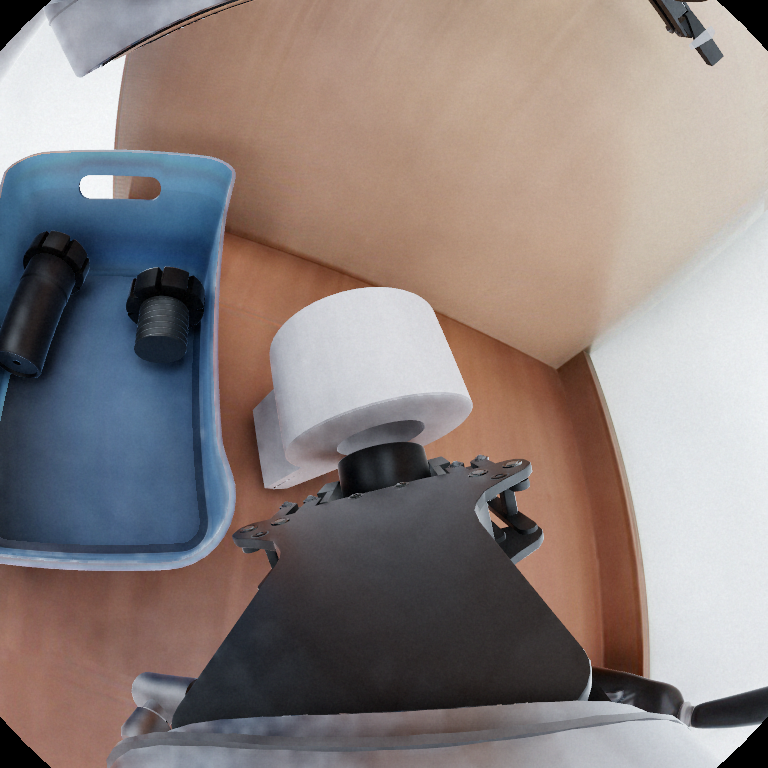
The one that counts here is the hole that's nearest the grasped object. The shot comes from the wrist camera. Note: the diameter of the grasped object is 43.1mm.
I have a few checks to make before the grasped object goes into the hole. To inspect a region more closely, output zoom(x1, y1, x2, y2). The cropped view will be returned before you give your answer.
zoom(260, 350, 440, 530)
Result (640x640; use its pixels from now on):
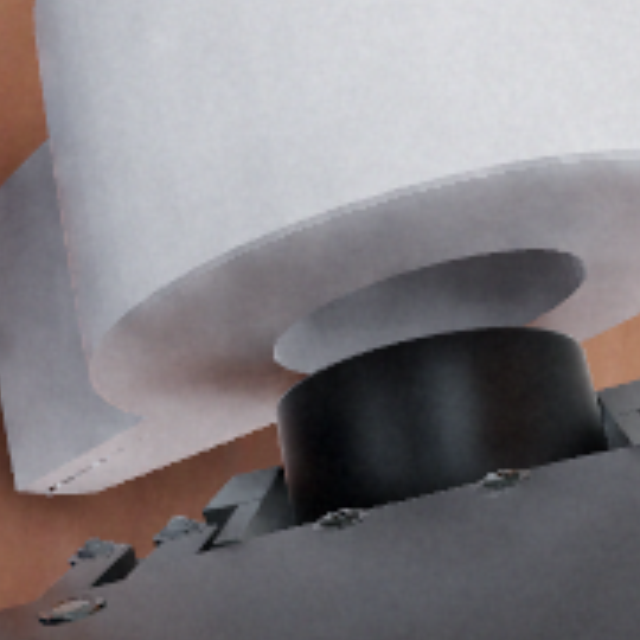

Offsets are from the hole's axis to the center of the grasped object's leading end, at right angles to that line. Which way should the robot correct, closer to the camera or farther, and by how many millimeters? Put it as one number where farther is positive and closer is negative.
-5.0 mm

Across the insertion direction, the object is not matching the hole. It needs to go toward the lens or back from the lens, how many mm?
Toward the lens, 5.0 mm.

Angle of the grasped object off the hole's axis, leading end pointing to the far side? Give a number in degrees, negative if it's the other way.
4

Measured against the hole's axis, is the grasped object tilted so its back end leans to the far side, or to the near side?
near side

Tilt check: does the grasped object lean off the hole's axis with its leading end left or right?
right

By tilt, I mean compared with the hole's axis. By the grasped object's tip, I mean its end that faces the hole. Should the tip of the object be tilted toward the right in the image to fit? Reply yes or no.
no

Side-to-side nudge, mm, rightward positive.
2.8 mm

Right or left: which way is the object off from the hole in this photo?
It's off to the left.
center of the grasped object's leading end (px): [430, 385]
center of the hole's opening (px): [432, 317]
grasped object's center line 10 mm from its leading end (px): [445, 453]
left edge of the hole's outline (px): [276, 361]
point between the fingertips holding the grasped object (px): [452, 487]
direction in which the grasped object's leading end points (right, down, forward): [-0.20, -0.85, 0.48]
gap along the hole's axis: 7.8 mm
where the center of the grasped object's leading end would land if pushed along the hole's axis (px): [415, 332]
